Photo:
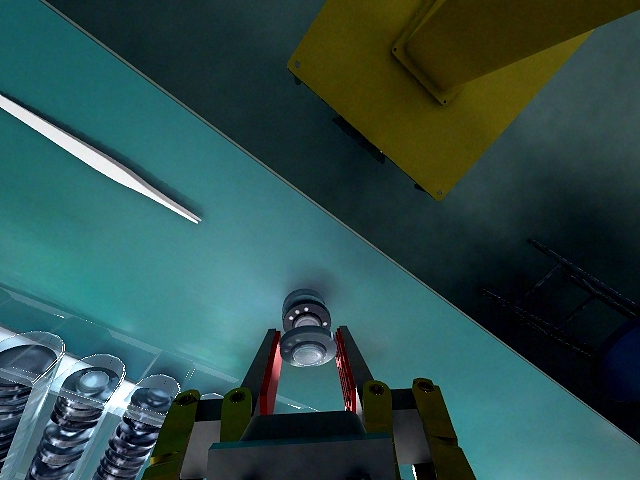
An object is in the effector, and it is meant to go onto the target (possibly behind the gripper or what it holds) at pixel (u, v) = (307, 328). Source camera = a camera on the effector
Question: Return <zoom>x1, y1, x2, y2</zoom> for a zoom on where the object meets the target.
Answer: <zoom>240, 280, 350, 390</zoom>
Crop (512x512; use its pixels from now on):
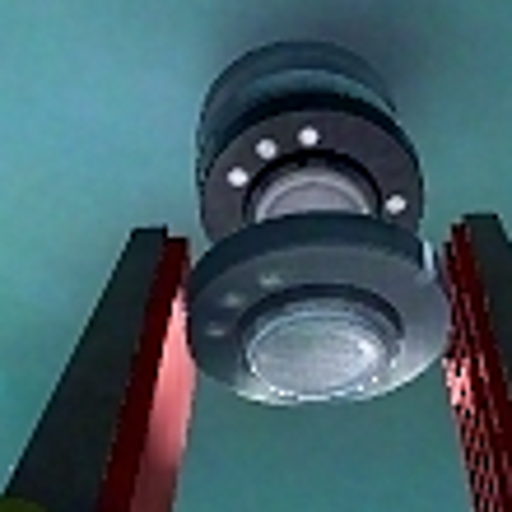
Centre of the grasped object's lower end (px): (317,295)
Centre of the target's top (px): (313,224)
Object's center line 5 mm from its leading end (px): (318,328)
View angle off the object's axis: 55 deg
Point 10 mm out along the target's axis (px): (315,268)
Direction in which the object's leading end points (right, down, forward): [-0.07, -0.54, 0.84]
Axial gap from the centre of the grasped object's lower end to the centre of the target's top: 23 mm
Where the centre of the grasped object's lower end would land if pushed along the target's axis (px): (314,187)
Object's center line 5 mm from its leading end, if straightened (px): (318,322)
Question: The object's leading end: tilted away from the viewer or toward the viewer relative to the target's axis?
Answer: Toward
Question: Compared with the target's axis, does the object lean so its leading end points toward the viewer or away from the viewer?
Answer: Toward
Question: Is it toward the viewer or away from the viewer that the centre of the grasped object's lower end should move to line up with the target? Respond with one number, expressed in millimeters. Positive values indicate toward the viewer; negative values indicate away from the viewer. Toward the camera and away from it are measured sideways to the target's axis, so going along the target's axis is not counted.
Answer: -7
